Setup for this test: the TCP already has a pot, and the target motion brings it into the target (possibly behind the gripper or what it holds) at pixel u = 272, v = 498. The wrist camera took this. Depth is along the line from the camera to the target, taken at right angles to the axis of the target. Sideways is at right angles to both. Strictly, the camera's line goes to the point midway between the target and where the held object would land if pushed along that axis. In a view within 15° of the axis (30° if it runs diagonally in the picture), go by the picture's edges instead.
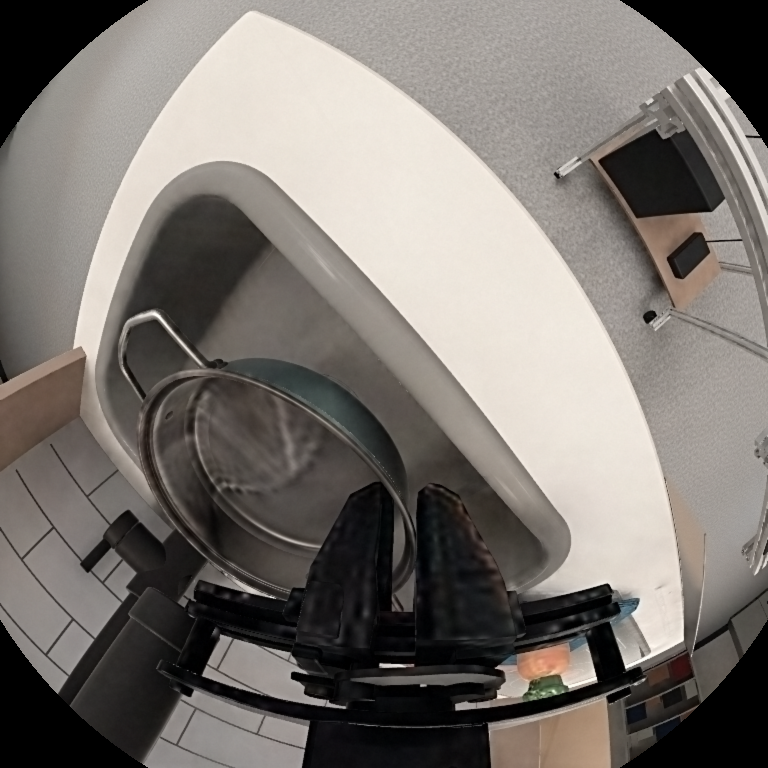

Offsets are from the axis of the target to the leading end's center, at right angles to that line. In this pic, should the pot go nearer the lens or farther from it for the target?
Farther

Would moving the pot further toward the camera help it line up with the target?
No
